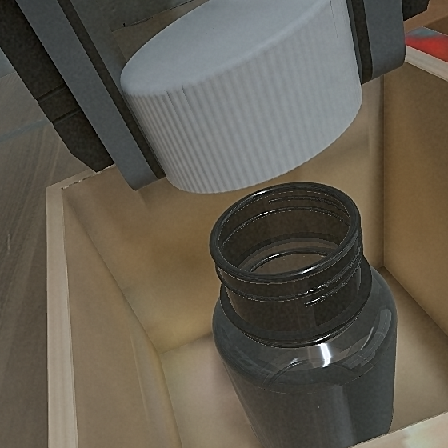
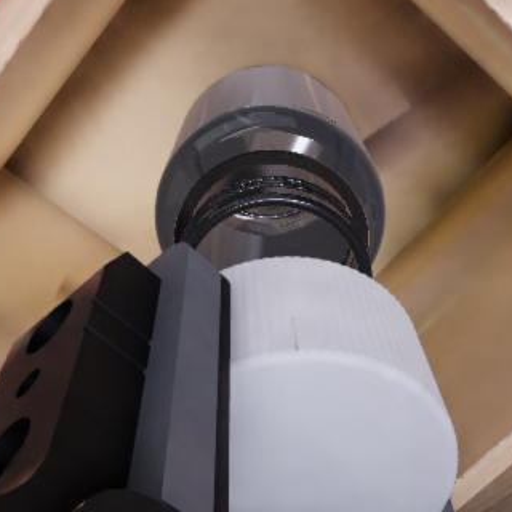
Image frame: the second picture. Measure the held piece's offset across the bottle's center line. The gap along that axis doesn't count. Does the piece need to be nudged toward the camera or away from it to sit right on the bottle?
Toward it
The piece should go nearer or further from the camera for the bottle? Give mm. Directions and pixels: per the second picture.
Nearer, 1 mm.
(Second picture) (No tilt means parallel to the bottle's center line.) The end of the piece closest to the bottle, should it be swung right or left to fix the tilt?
It should be swung right.
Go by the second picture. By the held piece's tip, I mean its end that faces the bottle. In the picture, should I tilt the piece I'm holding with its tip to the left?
No
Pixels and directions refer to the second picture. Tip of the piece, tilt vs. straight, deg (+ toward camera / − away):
6°
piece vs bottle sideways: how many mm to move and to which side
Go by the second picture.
1 mm, left
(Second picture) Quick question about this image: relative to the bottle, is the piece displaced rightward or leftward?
It's displaced rightward.
